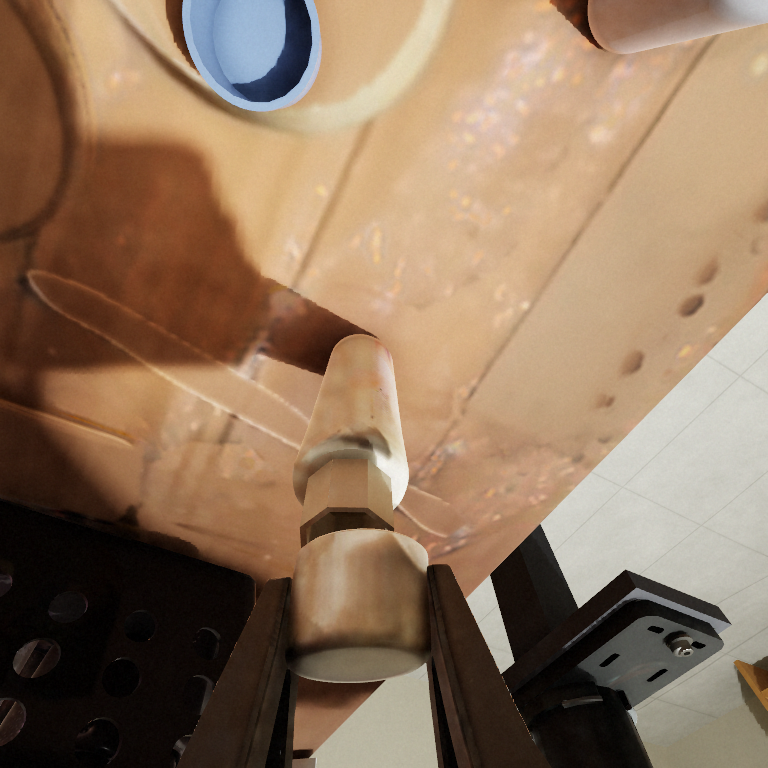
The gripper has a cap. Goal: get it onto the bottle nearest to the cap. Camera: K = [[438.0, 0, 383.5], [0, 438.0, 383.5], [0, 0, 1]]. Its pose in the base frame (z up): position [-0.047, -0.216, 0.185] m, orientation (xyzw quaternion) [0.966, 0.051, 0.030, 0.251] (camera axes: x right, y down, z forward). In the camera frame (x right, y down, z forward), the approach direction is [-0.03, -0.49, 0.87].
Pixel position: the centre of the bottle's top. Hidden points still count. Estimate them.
(346, 541)

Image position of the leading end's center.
(362, 556)

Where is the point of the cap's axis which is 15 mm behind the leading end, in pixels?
(360, 635)

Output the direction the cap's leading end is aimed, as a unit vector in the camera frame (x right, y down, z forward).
[-0.01, -0.71, 0.71]

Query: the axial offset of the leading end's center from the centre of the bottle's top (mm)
6.3

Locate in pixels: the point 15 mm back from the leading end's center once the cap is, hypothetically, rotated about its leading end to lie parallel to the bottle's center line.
(361, 624)

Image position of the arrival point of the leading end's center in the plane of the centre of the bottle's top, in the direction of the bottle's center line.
(362, 533)

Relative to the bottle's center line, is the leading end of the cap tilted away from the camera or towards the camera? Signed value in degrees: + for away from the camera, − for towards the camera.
-16

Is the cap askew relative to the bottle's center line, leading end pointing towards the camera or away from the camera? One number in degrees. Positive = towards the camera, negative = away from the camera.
16

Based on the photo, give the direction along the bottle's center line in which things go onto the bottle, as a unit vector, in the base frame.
[0.00, 0.00, -1.00]

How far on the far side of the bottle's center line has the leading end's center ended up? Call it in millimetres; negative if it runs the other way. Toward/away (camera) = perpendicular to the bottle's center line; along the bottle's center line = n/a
-2.7

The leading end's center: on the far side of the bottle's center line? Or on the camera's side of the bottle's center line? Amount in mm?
2.7 mm to the camera's side

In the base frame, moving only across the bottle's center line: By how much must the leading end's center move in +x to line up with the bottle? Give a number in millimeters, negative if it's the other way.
-3.3

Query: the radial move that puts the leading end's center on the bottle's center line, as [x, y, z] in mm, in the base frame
[-3.3, -2.9, 0.0]

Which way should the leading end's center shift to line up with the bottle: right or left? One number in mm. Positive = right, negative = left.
-3.5

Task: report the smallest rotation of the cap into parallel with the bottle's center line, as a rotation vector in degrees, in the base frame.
[-16, -1, 0]
